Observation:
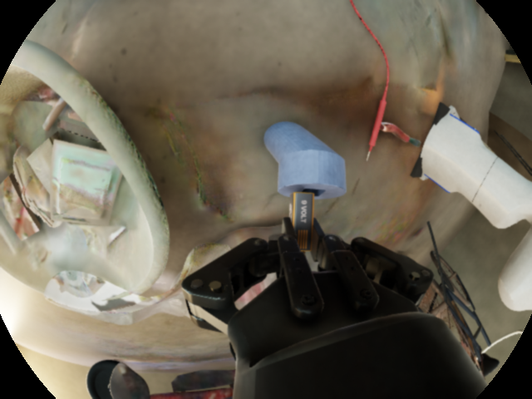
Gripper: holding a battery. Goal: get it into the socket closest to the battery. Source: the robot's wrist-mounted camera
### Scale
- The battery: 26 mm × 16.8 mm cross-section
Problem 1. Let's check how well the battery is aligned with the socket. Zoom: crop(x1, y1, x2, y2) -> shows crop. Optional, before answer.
crop(260, 150, 360, 250)
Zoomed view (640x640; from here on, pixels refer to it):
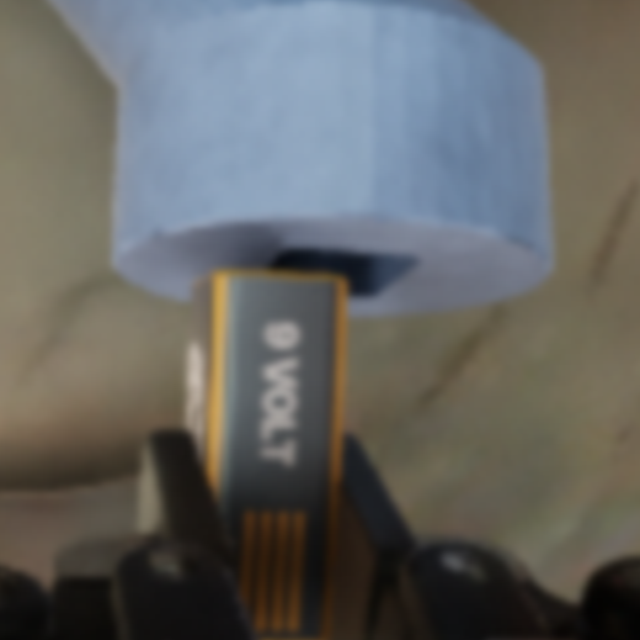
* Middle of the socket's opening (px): [332, 275]
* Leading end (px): [265, 279]
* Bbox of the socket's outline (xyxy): [247, 246, 428, 299]
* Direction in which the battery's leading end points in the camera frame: [0.04, -1.00, 0.04]
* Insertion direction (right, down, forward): [0.06, -0.98, 0.18]
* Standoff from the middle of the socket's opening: 3 mm
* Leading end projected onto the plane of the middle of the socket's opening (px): [265, 257]
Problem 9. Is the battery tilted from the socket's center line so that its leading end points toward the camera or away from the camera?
Toward
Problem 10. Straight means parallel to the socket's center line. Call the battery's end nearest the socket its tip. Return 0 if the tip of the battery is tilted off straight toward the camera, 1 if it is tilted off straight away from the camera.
0
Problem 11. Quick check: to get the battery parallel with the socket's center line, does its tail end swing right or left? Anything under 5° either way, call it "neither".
neither
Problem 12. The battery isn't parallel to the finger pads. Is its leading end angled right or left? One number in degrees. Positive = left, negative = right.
0
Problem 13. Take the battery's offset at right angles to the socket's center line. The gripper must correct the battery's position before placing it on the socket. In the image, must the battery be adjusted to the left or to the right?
To the right
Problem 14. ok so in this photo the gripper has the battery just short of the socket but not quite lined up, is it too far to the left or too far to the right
too far to the left
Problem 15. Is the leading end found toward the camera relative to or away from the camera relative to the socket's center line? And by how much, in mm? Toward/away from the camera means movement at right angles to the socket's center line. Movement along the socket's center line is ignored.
Can't tell exactly from this view: somewhere between 17 mm toward and 2 mm toward. A closer look or another angle would help.
